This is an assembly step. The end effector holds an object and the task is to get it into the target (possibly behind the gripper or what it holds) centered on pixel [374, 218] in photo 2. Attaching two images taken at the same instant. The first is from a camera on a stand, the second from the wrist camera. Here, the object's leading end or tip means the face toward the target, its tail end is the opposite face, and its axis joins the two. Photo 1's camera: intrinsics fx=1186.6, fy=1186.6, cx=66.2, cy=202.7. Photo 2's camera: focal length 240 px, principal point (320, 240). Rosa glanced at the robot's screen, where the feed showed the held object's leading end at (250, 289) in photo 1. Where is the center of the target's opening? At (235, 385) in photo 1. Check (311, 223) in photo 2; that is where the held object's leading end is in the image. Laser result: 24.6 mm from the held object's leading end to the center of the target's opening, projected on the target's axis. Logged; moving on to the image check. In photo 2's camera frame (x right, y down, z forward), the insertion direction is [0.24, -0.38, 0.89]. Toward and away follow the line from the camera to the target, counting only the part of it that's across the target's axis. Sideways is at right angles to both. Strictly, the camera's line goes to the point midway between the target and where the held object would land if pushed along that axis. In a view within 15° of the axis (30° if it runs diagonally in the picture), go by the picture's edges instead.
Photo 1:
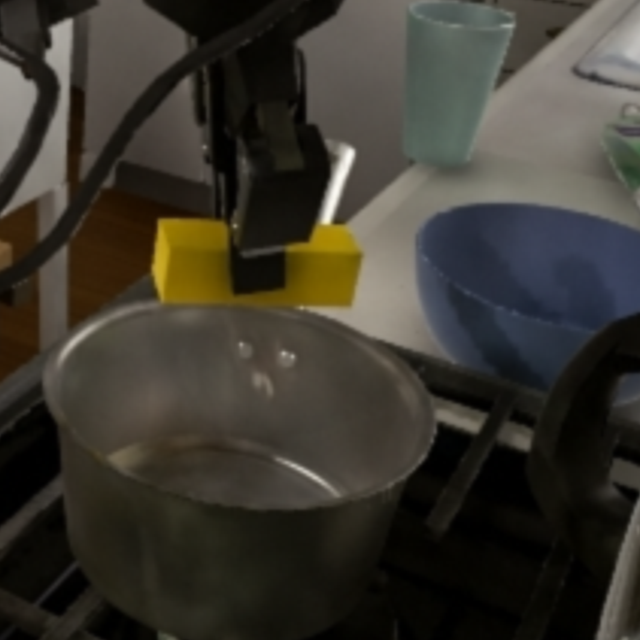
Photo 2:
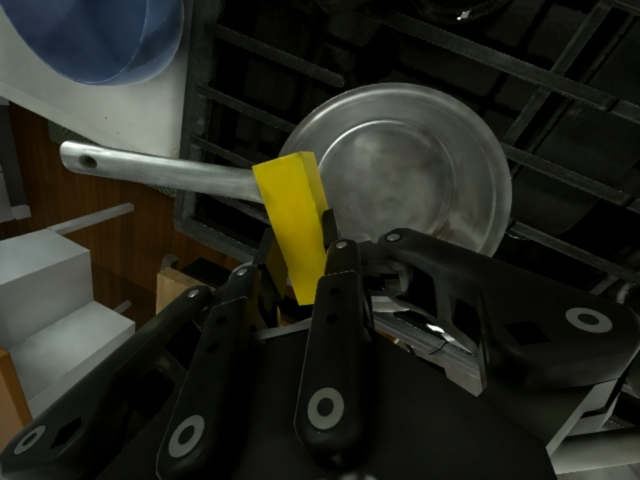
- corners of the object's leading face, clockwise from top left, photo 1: (151, 271), (334, 277), (352, 308), (161, 303)
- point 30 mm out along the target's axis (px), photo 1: (243, 320)
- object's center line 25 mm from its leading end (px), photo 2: (300, 237)
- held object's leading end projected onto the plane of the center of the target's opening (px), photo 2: (321, 212)
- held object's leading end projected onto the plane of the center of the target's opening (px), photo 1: (244, 340)
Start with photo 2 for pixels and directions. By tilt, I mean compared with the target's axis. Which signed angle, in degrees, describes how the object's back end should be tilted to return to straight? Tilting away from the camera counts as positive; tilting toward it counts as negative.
+3°
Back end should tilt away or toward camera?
away
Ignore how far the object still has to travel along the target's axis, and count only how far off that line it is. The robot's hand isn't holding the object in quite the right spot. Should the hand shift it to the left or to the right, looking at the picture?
It should shift it to the right.
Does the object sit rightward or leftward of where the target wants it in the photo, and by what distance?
Leftward, 35.0 mm
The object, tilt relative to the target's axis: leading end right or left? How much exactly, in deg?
left, 1 degree
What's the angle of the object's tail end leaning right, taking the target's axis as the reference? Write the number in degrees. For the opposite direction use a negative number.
1
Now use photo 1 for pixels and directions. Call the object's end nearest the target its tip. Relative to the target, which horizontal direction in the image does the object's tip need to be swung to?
Right
